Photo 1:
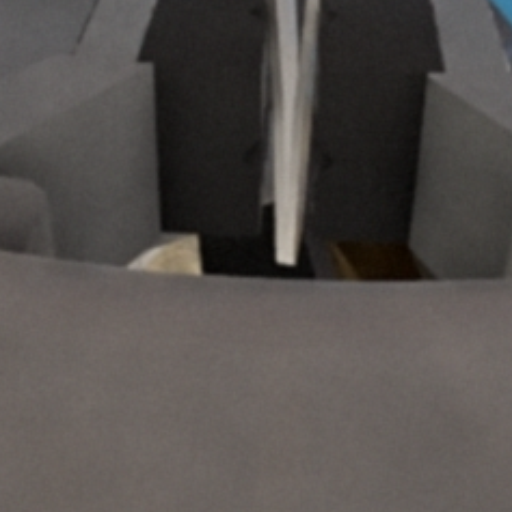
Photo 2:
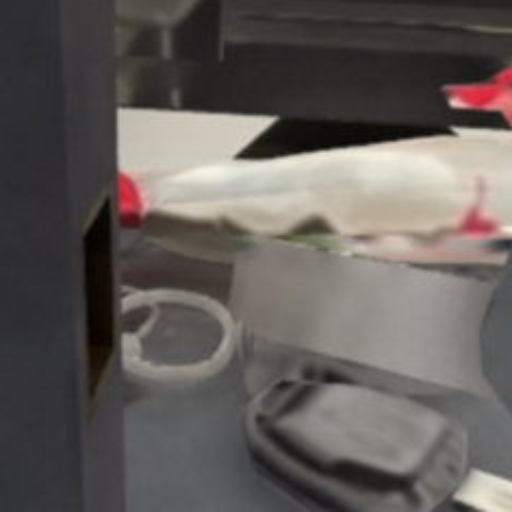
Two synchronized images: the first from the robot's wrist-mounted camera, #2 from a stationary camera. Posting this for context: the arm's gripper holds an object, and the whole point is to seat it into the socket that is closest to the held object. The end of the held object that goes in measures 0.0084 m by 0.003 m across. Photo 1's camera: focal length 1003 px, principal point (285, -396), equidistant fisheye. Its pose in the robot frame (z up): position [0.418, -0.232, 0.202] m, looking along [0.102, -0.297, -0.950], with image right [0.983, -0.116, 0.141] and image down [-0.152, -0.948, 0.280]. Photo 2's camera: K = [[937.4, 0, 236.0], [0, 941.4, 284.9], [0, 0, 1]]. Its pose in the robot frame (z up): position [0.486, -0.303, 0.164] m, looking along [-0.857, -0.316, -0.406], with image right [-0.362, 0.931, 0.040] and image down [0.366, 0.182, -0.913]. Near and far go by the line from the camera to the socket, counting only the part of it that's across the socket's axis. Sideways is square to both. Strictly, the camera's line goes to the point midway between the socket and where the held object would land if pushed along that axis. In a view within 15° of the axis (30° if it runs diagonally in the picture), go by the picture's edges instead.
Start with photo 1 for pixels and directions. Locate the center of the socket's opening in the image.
(380, 272)
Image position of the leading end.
(290, 246)
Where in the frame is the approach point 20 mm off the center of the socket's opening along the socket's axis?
(319, 185)
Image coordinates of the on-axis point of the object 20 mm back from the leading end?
(293, 136)
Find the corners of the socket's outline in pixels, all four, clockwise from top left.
(333, 243), (398, 216), (431, 302), (361, 330)
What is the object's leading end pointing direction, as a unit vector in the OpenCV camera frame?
[-0.01, 0.95, 0.31]
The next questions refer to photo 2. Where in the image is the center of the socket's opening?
(100, 297)
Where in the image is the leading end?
(236, 281)
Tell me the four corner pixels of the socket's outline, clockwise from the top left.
(109, 193), (113, 347), (90, 403), (83, 236)
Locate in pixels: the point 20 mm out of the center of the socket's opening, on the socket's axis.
(357, 317)
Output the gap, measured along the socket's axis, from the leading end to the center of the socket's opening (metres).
0.0101 m
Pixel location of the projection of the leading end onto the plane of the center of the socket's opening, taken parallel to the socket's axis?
(119, 272)
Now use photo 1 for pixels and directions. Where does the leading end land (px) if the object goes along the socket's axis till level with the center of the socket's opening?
(322, 286)
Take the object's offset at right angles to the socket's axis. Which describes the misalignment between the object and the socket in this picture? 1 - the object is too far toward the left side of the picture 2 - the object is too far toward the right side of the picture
1
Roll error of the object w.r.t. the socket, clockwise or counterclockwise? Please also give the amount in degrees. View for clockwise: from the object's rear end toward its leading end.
clockwise, 21°
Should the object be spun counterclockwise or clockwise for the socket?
Counterclockwise
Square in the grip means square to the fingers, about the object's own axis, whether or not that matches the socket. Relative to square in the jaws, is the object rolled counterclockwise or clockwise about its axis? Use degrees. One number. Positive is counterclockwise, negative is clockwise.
-7
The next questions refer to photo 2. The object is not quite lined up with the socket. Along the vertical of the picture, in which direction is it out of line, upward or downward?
Upward
